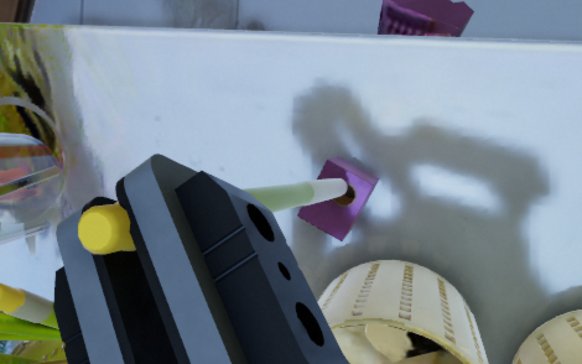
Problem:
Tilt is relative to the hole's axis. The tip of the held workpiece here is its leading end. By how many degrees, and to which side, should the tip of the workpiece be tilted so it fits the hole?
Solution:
2.8° to the left
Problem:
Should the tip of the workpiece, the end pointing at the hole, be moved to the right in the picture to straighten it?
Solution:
No
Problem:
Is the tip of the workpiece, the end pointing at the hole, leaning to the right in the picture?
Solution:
Yes
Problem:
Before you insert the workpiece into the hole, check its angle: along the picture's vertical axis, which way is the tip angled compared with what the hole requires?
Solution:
Down
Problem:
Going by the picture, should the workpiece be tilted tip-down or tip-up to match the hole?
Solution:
tip-up
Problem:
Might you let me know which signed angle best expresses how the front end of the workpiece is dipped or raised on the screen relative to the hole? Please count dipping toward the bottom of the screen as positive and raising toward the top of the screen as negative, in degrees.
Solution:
+2.8°
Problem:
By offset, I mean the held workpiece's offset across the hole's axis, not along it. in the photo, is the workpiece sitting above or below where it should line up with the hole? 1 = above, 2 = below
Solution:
1
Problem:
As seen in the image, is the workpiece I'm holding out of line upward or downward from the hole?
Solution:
upward
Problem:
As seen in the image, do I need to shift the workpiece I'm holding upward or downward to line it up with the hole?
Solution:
downward
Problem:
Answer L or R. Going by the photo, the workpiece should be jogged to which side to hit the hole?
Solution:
R
